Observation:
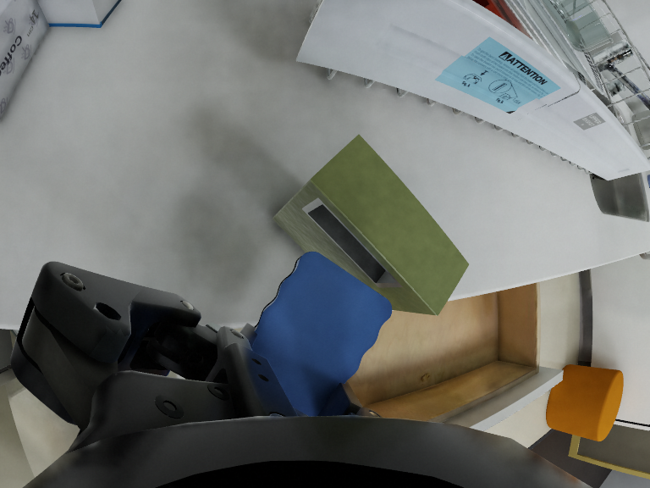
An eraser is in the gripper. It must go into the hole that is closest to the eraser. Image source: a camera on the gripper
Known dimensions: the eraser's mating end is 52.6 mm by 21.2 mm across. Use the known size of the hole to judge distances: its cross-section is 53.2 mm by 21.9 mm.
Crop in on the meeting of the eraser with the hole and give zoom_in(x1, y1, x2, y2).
zoom_in(210, 130, 540, 460)
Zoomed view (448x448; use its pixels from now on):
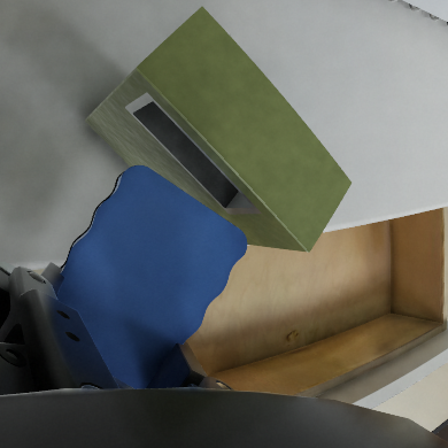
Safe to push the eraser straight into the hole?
No. Tilt the eraser's back end 7.4° left and 7.7° closer to the camera, pivoting on its leading end. Roll it 9.4° clockwise, as seen from its back end. Shift the eraser 8.6 mm left and 5.3 mm closer to the camera. Then guide it straight in.
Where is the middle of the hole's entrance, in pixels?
(192, 159)
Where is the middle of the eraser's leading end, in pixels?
(189, 199)
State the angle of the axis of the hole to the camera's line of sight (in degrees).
68.5°
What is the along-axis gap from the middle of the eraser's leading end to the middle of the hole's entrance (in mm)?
10.5 mm
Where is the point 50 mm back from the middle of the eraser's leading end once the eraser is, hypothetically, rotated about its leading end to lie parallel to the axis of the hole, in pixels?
(99, 304)
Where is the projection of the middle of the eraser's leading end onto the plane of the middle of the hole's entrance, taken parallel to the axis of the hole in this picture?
(206, 178)
